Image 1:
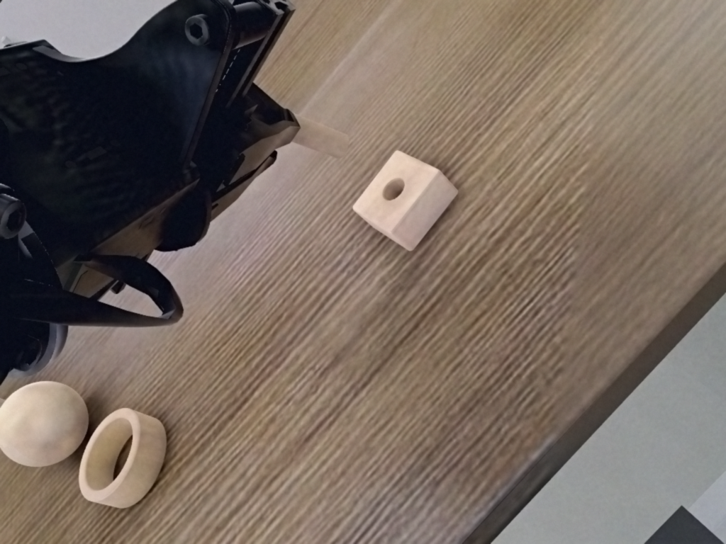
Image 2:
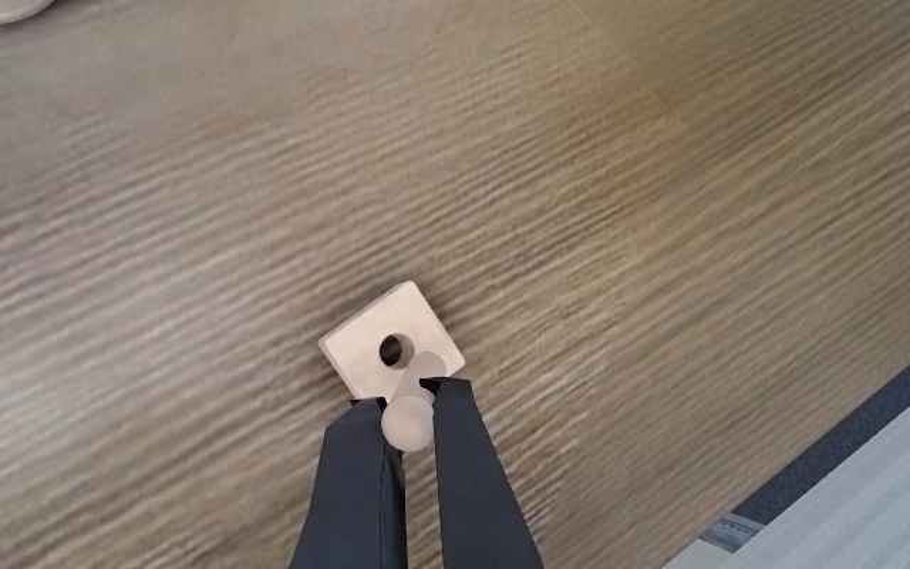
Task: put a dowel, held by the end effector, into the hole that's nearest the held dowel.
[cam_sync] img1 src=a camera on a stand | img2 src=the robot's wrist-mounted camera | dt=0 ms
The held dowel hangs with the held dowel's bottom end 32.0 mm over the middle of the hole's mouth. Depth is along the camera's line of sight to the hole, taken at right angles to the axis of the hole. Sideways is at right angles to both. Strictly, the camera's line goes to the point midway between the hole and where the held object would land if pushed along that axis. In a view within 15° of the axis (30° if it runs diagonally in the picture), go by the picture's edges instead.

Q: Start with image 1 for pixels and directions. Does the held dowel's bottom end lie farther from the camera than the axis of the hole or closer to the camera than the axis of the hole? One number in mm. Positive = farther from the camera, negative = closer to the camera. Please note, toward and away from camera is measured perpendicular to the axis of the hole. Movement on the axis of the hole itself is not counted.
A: -3.1

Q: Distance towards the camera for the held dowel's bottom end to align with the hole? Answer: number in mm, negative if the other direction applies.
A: -3.1

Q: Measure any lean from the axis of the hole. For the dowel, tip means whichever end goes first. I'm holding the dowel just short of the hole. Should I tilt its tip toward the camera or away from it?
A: Away from the camera.
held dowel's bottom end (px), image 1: x=342, y=146
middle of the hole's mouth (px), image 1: x=392, y=188
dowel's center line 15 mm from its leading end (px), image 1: x=305, y=132
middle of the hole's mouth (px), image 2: x=397, y=351
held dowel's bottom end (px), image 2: x=427, y=370
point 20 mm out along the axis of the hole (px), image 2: x=415, y=353
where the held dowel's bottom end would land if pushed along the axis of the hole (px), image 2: x=395, y=365
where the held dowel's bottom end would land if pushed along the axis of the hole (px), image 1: x=393, y=195

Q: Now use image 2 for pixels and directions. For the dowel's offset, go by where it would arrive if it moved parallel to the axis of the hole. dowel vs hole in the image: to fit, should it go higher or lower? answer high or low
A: high

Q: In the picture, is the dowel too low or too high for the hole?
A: It's too low in the picture.
